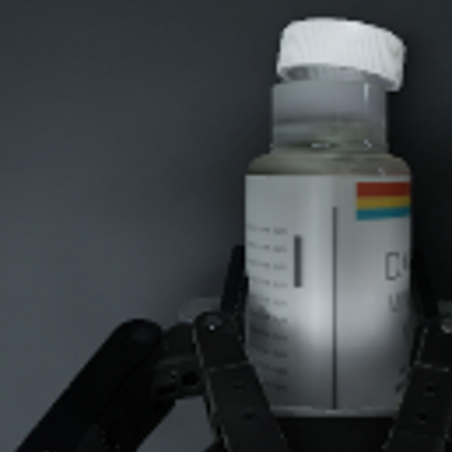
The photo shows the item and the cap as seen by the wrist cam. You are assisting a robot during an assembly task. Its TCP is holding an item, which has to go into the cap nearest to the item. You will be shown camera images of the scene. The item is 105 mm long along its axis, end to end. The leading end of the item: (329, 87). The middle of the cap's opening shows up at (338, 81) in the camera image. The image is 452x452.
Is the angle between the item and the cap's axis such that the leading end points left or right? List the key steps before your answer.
Leading end at (329, 87)
50 mm back along its center line: (328, 250)
If it were straight, that would be at (308, 250)
The difference has a component of 20.1 px right
At about 3.3 px/mm, that's 20.1 / 3.3 = 6.1 mm
Its back end leans asin(6.1 / 50) = 7° that way, so its leading end points left
So: left

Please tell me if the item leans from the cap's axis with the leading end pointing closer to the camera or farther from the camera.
closer

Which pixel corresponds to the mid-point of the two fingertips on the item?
(327, 266)

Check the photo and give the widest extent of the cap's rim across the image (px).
109 px

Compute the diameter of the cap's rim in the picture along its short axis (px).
24 px

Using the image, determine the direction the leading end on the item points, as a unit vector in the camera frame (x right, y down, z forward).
[0.01, -1.00, 0.04]

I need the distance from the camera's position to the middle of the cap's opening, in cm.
20.3 cm

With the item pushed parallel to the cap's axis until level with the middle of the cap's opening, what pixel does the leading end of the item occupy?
(331, 74)
